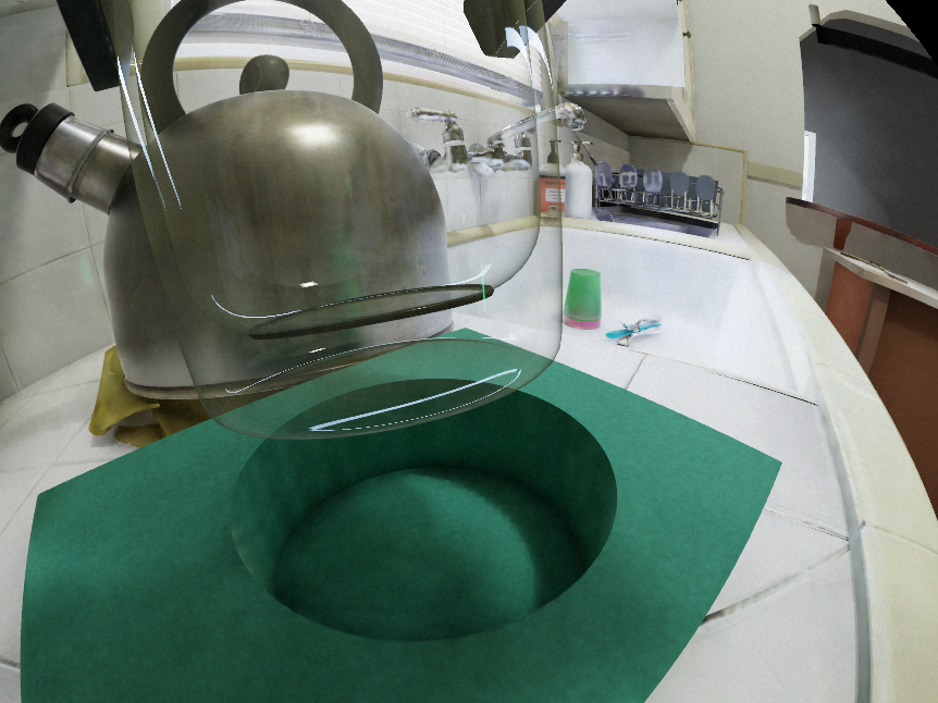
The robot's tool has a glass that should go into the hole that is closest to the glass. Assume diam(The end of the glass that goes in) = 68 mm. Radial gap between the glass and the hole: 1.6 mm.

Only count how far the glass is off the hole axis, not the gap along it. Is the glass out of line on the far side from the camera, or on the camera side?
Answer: On the far side from the camera, 8.6 mm.
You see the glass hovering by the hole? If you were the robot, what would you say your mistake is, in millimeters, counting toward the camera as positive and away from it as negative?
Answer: -8.6 mm
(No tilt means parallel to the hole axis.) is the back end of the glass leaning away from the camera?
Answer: yes
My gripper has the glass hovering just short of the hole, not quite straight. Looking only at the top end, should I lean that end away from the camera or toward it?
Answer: Toward the camera.
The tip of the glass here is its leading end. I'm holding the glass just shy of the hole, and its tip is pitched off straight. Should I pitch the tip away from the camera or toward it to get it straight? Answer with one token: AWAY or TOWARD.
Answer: AWAY
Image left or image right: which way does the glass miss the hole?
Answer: Image left
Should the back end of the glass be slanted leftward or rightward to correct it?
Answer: It should be slanted rightward.
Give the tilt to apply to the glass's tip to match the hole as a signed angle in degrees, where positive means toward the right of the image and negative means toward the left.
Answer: -3.9°
